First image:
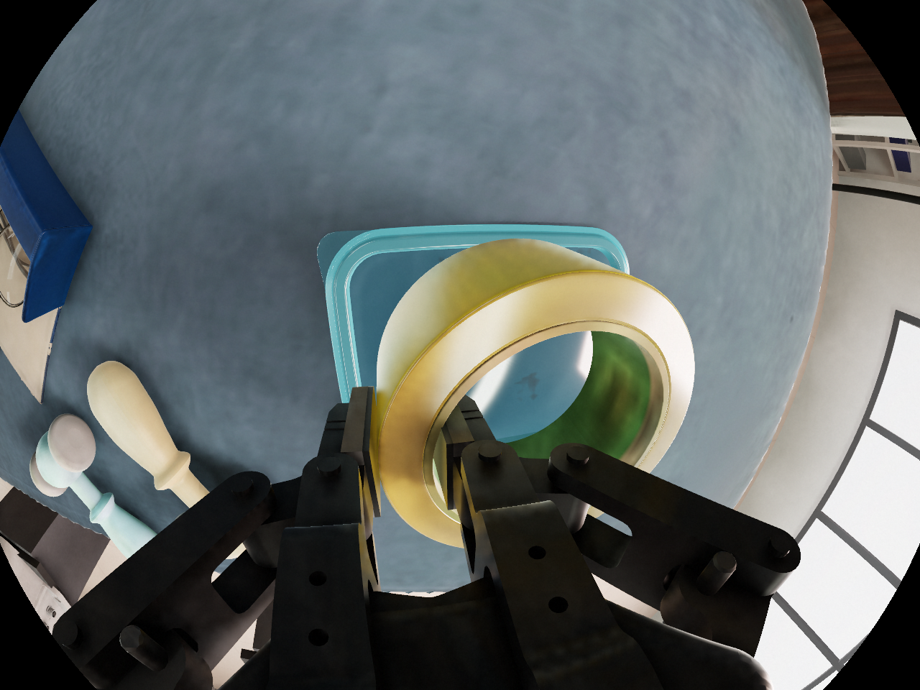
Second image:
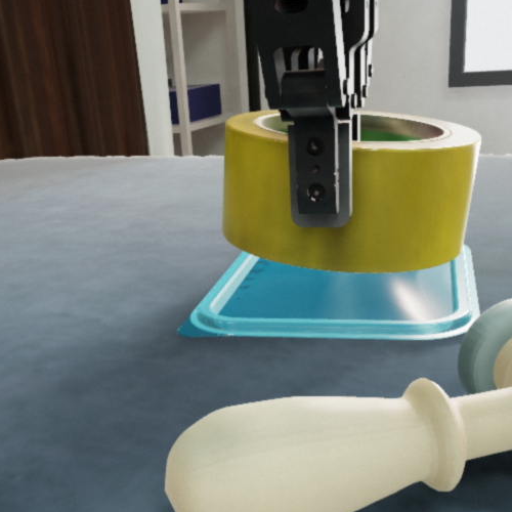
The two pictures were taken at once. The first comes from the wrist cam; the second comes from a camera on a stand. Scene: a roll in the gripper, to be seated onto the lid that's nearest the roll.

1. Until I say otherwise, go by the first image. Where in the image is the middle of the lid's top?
[500, 357]

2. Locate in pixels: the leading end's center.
[510, 371]

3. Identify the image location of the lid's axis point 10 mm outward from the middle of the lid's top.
[507, 366]

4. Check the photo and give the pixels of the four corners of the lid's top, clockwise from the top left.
[326, 242], [631, 235], [608, 431], [363, 475]

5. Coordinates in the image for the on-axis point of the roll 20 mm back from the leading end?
[528, 399]

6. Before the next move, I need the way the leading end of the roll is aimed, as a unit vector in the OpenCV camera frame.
[-0.20, -0.43, 0.88]

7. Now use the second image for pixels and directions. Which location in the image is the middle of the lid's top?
[342, 270]

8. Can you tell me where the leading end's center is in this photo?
[340, 235]

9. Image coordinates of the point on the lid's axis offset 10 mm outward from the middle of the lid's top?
[341, 249]

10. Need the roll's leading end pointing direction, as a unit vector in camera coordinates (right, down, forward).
[-0.03, 0.90, 0.43]

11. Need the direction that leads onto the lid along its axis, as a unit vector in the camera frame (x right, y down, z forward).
[0.07, 0.92, 0.39]

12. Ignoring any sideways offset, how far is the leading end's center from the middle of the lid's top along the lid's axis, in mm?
17.1 mm

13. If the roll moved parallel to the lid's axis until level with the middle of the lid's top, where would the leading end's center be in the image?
[340, 271]

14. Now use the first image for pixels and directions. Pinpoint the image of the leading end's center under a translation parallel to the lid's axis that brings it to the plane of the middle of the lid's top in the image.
[497, 357]

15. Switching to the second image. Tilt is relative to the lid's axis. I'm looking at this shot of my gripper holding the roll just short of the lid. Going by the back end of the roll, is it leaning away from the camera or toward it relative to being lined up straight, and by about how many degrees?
Toward the camera, 2°

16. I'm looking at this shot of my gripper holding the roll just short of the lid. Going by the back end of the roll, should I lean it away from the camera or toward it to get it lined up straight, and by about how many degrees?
Away from the camera, 2°

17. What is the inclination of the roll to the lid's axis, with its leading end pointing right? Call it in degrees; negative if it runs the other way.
-6

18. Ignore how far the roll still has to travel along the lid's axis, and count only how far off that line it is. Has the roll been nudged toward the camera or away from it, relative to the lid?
Toward it

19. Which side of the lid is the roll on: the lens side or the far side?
the lens side

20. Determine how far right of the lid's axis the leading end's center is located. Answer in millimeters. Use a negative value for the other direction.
-0.6
